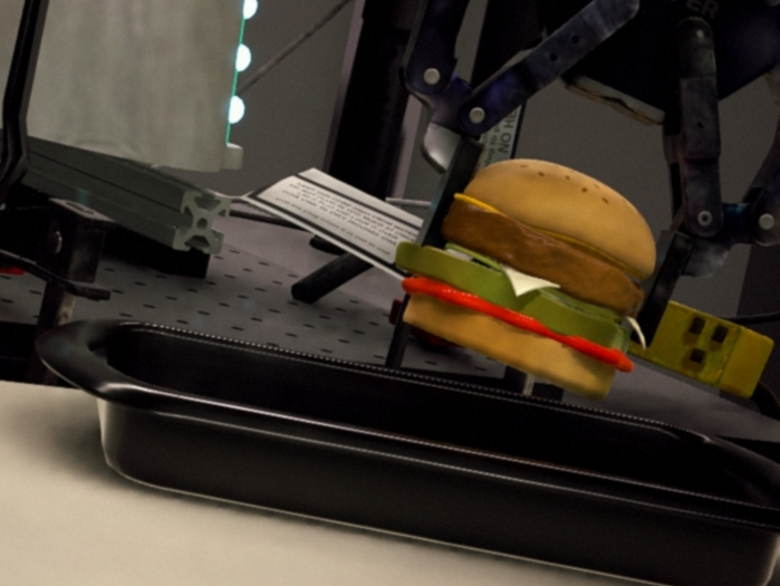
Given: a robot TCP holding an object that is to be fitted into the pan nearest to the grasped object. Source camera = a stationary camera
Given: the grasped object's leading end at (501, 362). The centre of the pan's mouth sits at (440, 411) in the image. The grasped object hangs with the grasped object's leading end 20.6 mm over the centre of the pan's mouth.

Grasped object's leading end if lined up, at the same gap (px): (454, 348)
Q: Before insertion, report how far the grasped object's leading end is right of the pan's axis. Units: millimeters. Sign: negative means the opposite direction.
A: 15
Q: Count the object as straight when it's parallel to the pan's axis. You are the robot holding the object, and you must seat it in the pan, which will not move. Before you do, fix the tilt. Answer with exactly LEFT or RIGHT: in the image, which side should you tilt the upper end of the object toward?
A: LEFT
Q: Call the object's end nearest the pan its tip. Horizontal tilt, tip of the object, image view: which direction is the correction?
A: Right
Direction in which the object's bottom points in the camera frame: [-0.39, 0.92, -0.01]
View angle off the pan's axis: 81.9°
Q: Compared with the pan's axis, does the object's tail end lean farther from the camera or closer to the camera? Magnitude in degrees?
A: 6.8° farther
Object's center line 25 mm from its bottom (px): (531, 289)
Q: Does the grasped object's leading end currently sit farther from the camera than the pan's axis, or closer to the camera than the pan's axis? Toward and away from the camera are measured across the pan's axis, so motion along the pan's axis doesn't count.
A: Closer
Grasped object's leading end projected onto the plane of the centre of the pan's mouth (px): (486, 425)
